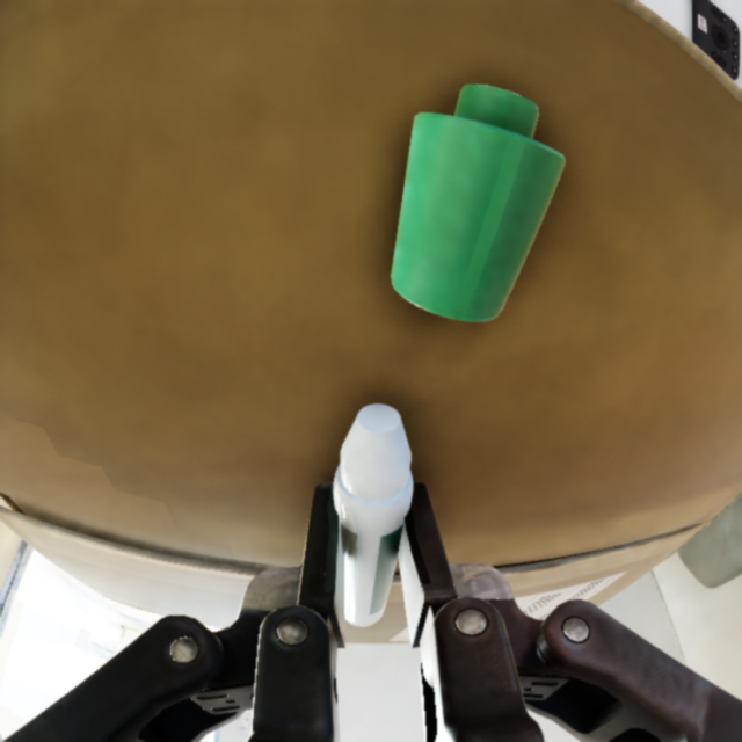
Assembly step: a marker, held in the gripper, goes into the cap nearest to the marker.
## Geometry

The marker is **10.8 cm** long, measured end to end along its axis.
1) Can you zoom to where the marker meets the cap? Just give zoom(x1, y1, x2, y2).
zoom(280, 200, 680, 600)
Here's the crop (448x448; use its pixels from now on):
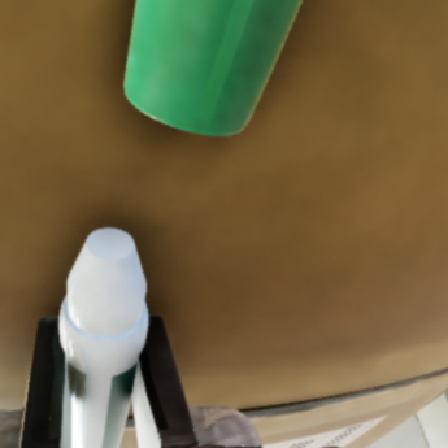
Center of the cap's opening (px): (185, 103)
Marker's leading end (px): (110, 243)
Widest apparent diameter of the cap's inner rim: 116 px
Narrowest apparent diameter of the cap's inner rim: 42 px
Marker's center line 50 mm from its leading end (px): (97, 387)
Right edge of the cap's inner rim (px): (240, 121)
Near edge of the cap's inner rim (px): (181, 127)
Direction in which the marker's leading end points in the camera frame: [0.05, -0.82, -0.57]
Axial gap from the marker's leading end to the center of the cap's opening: 27.1 mm
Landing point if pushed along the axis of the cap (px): (151, 91)
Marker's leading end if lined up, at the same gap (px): (136, 254)
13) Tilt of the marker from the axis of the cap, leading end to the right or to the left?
Left
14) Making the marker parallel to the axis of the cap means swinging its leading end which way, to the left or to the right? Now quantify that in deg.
Right, 8°
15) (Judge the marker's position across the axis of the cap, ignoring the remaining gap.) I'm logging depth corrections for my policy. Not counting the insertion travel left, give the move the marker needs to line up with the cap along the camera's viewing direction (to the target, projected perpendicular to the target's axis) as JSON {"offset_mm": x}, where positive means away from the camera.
{"offset_mm": -0.8}
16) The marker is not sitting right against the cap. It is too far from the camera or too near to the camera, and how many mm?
Too far from the camera, by 0.8 mm.
